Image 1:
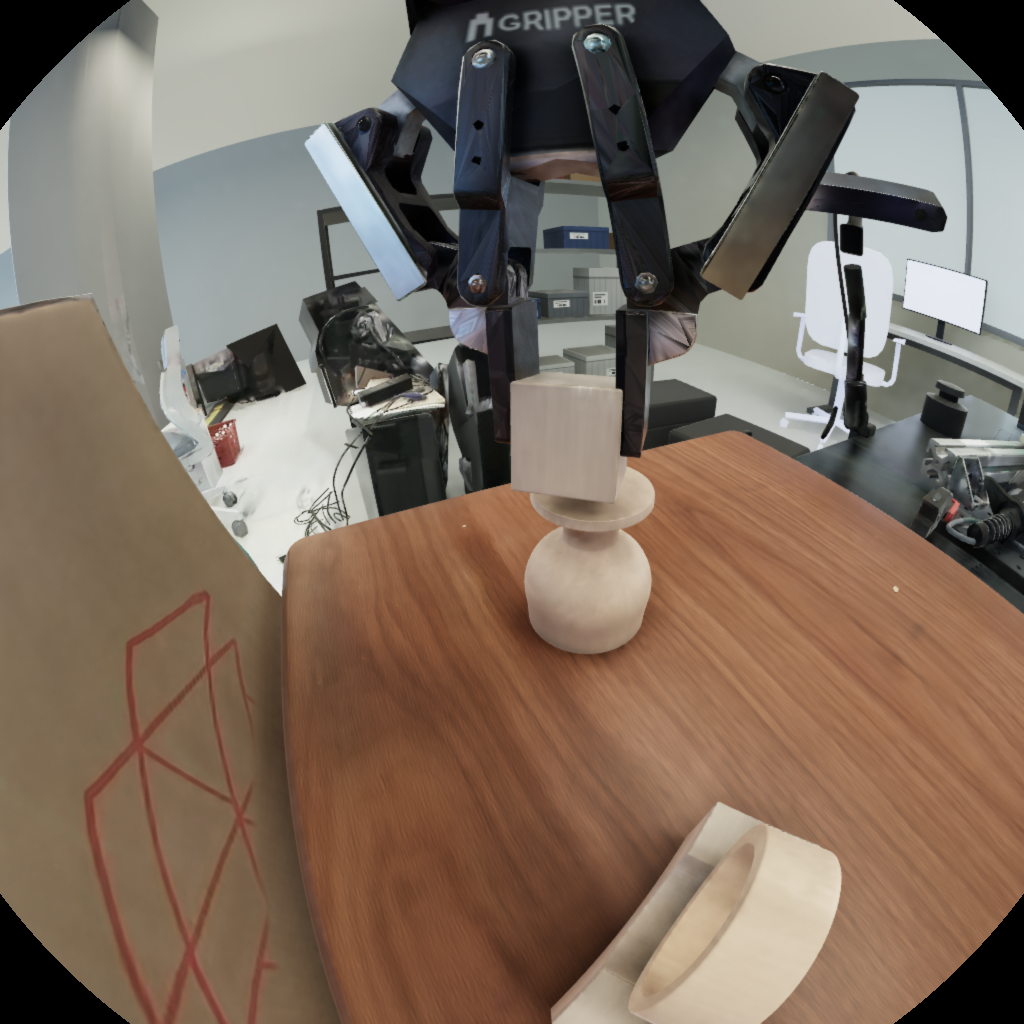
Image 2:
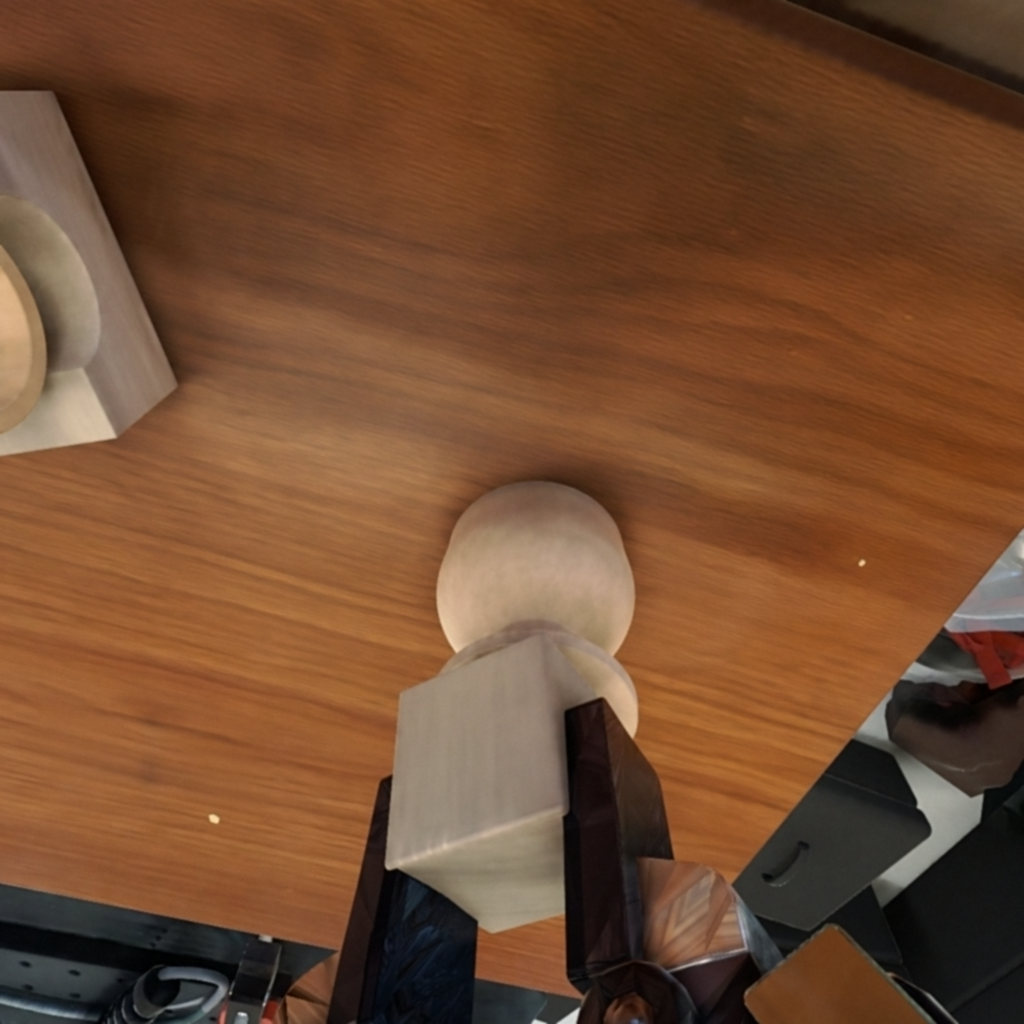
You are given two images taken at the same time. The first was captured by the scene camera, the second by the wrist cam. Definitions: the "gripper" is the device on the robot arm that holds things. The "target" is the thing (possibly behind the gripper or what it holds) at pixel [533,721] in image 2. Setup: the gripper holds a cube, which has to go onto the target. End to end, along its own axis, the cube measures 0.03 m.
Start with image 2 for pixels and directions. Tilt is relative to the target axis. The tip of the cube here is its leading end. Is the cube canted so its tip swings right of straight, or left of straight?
Left
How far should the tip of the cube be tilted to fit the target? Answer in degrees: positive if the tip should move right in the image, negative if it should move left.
+4°
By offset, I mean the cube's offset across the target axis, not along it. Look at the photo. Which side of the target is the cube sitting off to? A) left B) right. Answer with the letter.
A
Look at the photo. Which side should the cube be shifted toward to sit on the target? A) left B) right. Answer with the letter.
B
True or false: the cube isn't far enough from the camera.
True
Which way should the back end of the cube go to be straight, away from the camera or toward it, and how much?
Toward the camera, 8 degrees.
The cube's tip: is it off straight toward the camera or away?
Toward, by 8°.
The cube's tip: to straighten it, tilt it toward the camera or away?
Away, by 8°.
